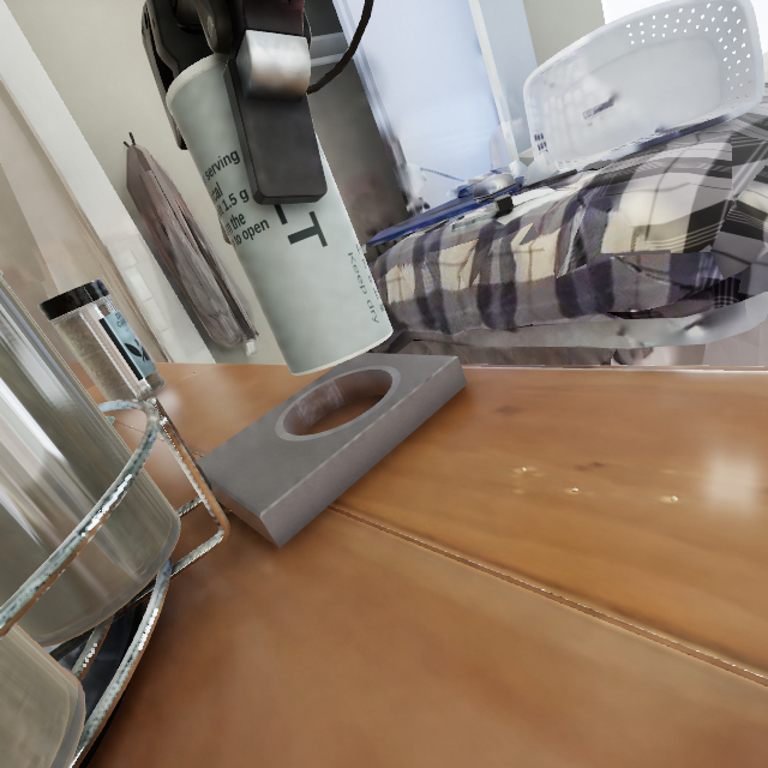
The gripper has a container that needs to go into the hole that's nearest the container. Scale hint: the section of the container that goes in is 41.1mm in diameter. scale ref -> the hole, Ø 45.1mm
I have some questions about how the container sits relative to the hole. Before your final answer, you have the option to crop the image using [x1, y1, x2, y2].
[180, 170, 520, 510]
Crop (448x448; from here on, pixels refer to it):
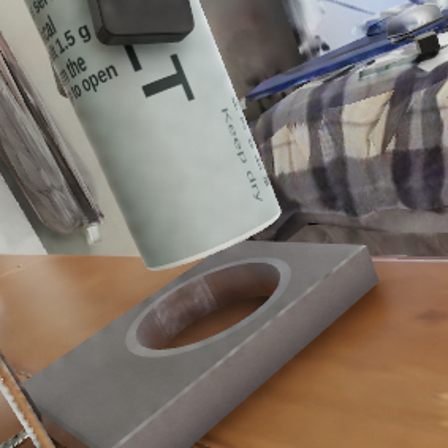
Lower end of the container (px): (214, 241)
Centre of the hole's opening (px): (207, 302)
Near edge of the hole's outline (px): (219, 333)
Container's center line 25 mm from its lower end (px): (178, 157)
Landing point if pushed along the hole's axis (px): (235, 286)
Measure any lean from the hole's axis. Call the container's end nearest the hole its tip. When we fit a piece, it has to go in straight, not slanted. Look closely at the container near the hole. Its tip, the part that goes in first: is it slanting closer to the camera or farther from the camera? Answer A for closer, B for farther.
A
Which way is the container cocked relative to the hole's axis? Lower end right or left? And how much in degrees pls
2 degrees left
